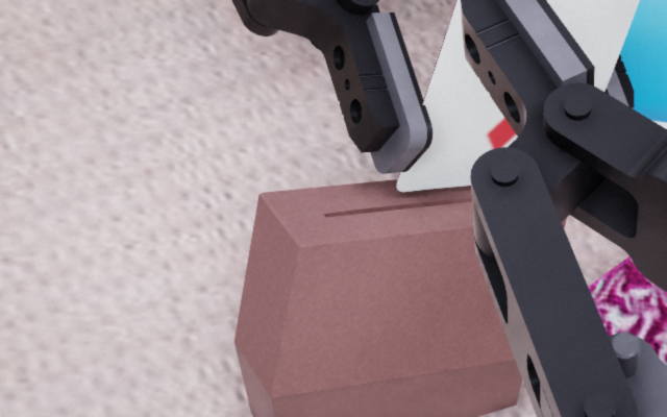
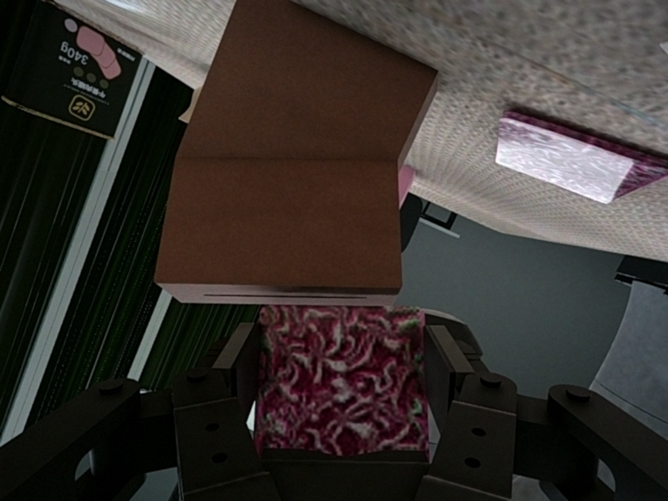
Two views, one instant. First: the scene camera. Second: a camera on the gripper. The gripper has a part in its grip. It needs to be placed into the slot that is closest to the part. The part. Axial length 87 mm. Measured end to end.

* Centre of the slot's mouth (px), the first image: (421, 205)
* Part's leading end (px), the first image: (484, 183)
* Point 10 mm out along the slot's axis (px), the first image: (428, 172)
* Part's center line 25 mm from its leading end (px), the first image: (511, 109)
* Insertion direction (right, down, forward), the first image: [-0.17, 0.85, 0.51]
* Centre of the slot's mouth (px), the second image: (284, 296)
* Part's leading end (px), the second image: (342, 305)
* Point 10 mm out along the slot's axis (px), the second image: (282, 324)
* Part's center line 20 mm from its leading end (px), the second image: (341, 365)
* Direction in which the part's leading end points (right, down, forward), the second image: [0.02, -0.97, 0.24]
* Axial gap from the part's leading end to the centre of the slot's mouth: 3.4 mm
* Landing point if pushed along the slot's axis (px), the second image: (342, 296)
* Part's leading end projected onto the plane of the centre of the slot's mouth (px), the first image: (482, 194)
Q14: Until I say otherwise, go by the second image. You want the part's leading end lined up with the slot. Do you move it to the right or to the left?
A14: Left
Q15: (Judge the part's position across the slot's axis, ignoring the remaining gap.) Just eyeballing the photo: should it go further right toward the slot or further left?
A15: It should go further left.
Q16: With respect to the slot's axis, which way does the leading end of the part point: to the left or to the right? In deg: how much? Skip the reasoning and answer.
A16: 1° left
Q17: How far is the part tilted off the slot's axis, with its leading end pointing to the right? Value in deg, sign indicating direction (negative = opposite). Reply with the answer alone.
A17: -1
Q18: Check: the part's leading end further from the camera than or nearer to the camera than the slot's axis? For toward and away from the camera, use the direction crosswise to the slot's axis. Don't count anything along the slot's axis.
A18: Nearer
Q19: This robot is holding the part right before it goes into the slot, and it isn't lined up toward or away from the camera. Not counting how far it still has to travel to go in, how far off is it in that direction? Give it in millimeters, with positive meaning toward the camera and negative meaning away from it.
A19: +3.2 mm
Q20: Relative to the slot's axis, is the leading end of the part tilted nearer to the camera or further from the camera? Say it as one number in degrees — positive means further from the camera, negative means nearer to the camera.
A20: -7
